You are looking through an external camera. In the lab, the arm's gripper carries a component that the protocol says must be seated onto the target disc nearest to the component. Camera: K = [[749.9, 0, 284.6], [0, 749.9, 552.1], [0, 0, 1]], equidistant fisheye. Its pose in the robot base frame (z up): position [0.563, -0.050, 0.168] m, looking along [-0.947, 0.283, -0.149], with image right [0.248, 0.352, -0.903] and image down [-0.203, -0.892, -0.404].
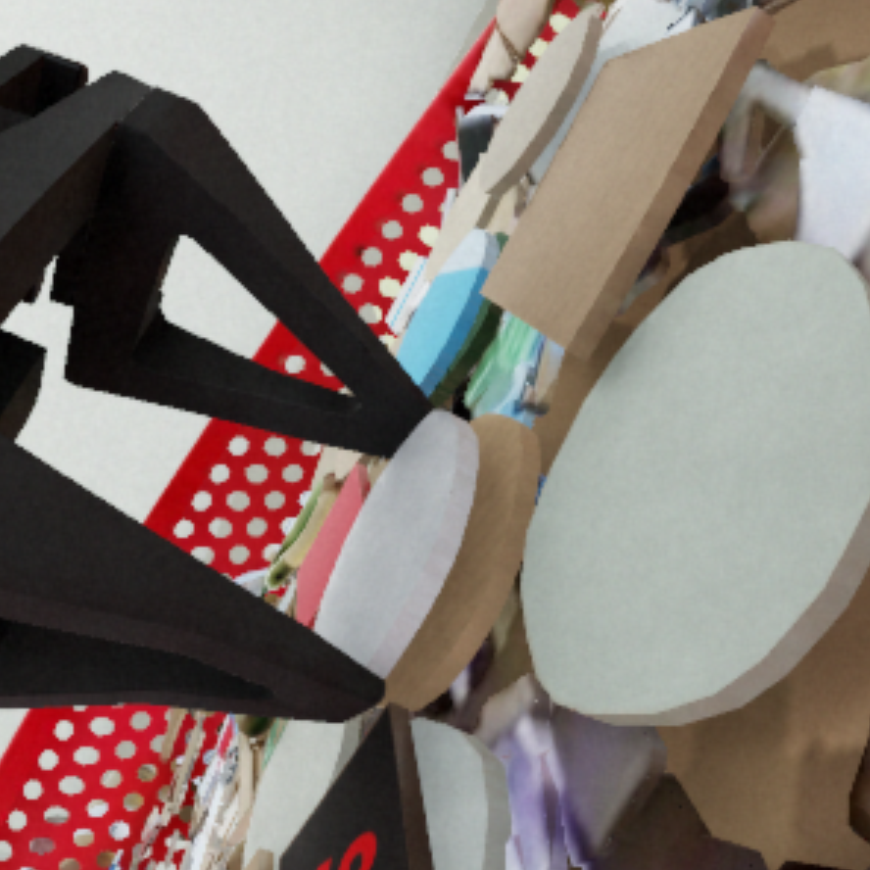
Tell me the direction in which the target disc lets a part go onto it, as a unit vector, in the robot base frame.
[0.00, 0.00, -1.00]
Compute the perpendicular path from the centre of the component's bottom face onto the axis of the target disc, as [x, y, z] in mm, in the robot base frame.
[-1.5, 3.0, 0.0]
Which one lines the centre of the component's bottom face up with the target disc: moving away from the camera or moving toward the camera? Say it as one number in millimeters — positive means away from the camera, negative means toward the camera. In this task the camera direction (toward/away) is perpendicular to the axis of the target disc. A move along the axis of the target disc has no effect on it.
2.5
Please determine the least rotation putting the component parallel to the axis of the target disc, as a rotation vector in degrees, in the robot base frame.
[0, 0, 0]
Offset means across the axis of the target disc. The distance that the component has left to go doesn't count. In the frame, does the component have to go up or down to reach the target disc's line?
It has to go up in the frame.
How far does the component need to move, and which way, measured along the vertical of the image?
2.3 mm toward the top
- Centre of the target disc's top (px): (429, 557)
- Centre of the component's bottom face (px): (397, 556)
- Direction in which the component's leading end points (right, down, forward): [0.90, 0.41, 0.15]
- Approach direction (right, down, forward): [0.90, 0.40, 0.15]
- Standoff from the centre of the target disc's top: 6.3 mm
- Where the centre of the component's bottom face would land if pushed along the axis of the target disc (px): (428, 570)
